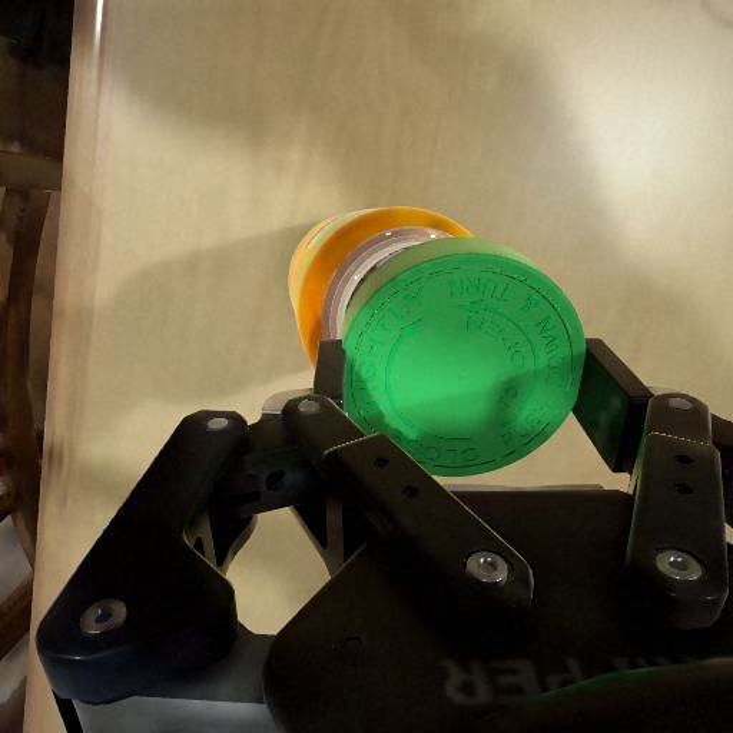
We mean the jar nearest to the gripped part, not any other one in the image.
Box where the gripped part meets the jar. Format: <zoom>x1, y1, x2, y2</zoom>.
<zoom>230, 130, 580, 480</zoom>
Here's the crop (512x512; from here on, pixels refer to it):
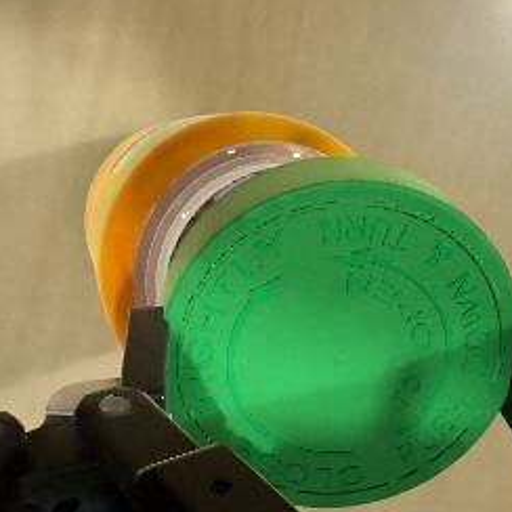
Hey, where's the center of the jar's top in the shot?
[288, 294]
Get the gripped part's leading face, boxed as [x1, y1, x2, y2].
[159, 156, 490, 461]
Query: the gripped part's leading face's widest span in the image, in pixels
335 px
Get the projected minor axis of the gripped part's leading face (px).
300 px
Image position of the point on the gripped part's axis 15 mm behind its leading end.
[337, 352]
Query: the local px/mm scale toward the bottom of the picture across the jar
4.0
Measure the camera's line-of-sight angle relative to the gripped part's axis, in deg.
25°
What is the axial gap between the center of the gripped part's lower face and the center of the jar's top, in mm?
30.1 mm
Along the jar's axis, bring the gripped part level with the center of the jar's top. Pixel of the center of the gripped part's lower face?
[288, 294]
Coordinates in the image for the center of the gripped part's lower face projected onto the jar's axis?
[325, 321]
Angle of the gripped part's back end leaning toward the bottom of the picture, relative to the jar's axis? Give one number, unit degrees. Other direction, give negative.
+10
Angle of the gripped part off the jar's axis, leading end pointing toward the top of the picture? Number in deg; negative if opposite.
+10
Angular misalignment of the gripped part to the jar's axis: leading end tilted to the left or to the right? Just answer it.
Right
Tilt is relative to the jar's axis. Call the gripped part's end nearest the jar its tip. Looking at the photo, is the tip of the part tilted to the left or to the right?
To the right.
